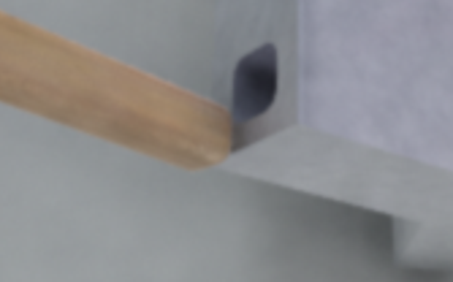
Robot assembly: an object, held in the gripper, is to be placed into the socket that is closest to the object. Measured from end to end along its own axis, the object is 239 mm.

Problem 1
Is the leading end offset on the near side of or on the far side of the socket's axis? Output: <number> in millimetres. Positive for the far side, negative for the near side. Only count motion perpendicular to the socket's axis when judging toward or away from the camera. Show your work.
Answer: Leading end at (215, 142), socket at (254, 83)
Gap along the axis ≈ 1.1 mm
Pushed straight in, it lands at (222, 144)
Its miss has a component of 13.0 px to the far side
Scale that way ≈ 4.62 px/mm
Offset = 13.0 / 4.62 = 2.8 mm
Answer: +2.8

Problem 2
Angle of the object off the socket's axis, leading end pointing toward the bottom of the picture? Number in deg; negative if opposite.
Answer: +5

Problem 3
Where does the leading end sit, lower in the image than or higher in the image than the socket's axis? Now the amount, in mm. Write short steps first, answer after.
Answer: Leading end at (215, 142), socket at (254, 83)
Gap along the axis ≈ 1.1 mm
Pushed straight in, it lands at (222, 144)
Its miss has a component of 67.6 px toward the bottom of the picture
Scale that way ≈ 8.63 px/mm
Offset = 67.6 / 8.63 = 7.8 mm
Answer: 7.8 mm lower

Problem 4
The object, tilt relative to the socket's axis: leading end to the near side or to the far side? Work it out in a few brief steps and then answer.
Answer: Leading end at (215, 142)
20 mm back along its center line: (80, 88)
If it were straight, that would be at (63, 99)
The difference has a component of 10.6 px to the near side
At about 3.87 px/mm, that's 10.6 / 3.87 = 2.7 mm
Its rear end leans asin(2.7 / 20) = 8° that way, so its leading end points to the far side
Answer: Far side

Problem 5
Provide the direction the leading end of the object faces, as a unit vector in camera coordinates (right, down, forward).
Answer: [0.70, 0.37, 0.61]

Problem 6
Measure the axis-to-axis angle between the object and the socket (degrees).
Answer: 9
